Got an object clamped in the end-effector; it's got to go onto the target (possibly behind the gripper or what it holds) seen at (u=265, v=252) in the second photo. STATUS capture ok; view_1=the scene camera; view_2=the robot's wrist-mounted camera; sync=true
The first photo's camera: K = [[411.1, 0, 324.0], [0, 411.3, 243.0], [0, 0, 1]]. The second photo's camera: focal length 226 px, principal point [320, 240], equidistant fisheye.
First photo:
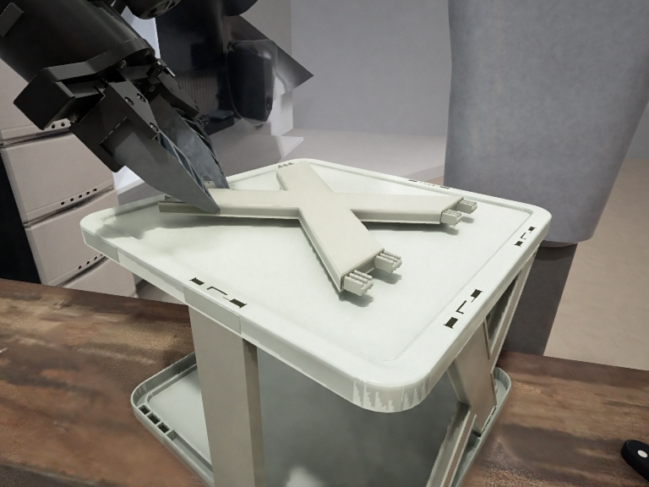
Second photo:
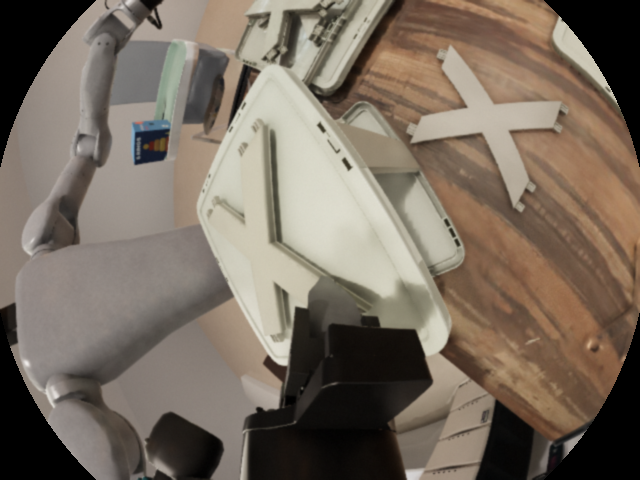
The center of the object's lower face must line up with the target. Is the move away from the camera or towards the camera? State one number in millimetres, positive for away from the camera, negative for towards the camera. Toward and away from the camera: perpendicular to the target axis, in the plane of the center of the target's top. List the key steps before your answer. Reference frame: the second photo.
The second photo: leading end at [266, 250], target at [265, 252]
The first photo: leading end at [317, 211], target at [326, 213]
Let g be the gap along the axis, d the offset away from the second photo's camera, and s the offset downward in the second photo
s ≈ -1.5 mm
In the second photo it looks -1.4 mm out along the axis: 0.83 g + 0.55 d = -1.4
In the first photo it looks -6.5 mm across the axis (right is positive): 0.76 d - 0.65 s = -6.5
Solving: g = 4.8 mm, d = -9.8 mm
Final answer: +9.8
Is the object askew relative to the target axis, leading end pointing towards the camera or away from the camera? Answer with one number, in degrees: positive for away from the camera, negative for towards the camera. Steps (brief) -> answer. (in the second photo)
If it were straight, the object would be seen about 56° from end-on
It's seen about 56° from end-on
Its back end leans 56 - 56 = 0°
Final answer: 0
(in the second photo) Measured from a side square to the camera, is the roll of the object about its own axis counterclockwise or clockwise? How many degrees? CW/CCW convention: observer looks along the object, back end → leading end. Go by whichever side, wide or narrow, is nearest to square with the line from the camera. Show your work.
Across its leading end, its midline runs from [230, 174] to [313, 334]
Square to the camera, that would run from [237, 164] to [300, 334]
So it's rolled about 12° counterclockwise
Final answer: 12° counterclockwise
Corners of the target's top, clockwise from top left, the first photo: [67, 218], [302, 156], [557, 209], [404, 403]
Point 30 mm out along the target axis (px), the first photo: [327, 172]
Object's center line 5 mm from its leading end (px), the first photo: [317, 204]
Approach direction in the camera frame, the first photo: [-0.02, 0.90, 0.43]
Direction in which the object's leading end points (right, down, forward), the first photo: [-0.02, 0.90, 0.43]
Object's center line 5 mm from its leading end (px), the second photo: [262, 252]
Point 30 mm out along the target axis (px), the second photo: [239, 263]
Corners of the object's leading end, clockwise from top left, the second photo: [264, 117], [380, 319], [274, 340], [210, 213]
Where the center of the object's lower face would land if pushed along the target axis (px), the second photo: [270, 248]
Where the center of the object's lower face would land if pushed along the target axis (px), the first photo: [317, 217]
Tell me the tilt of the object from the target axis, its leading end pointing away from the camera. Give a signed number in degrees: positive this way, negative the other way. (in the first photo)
0
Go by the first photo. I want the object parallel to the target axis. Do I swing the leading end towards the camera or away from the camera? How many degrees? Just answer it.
0°
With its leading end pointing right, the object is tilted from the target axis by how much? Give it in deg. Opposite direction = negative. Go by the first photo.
0
